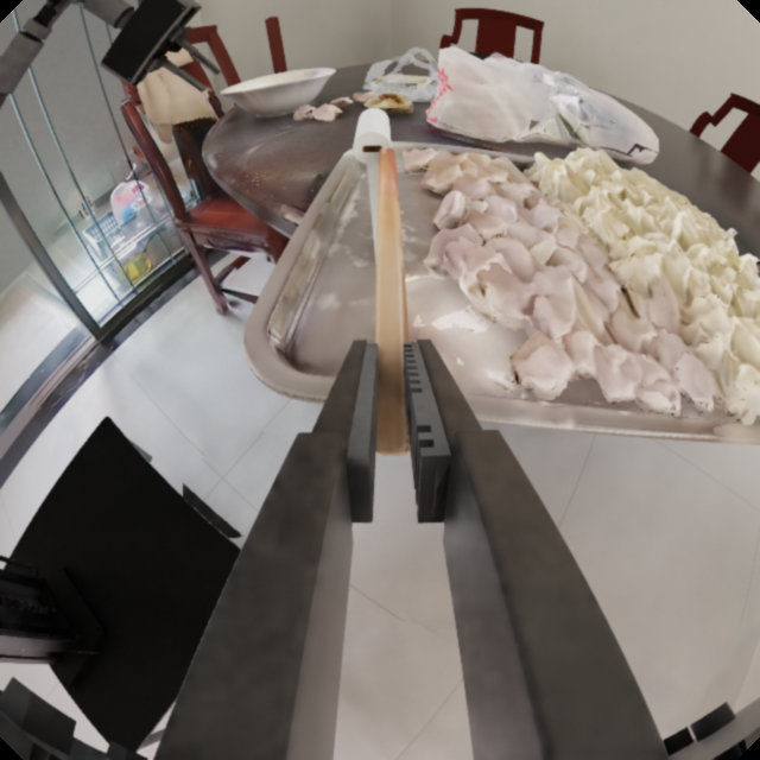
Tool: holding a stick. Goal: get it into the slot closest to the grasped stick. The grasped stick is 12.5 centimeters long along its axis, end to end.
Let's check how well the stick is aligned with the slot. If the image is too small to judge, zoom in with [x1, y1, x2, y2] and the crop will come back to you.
[320, 100, 440, 220]
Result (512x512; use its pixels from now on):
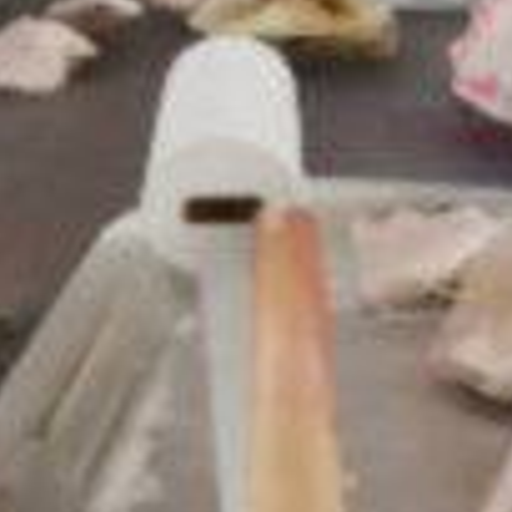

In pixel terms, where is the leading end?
[284, 213]

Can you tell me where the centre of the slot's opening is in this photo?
[222, 209]

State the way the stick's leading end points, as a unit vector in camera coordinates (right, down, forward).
[0.00, -0.93, 0.38]

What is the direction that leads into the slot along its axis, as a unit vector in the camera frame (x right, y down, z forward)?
[0.00, -0.83, 0.55]

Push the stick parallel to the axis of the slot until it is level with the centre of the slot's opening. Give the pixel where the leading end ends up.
[284, 208]

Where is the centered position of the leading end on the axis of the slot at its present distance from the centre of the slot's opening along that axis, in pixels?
[222, 215]

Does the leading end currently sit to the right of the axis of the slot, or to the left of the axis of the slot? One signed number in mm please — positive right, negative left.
6.3

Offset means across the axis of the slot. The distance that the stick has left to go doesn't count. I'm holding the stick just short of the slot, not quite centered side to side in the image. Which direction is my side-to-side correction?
Leftward.

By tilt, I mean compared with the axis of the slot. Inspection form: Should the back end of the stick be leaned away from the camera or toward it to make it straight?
The back end should be leaned 12° toward the camera.

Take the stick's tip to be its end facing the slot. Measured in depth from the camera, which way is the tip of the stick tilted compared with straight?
Toward the camera
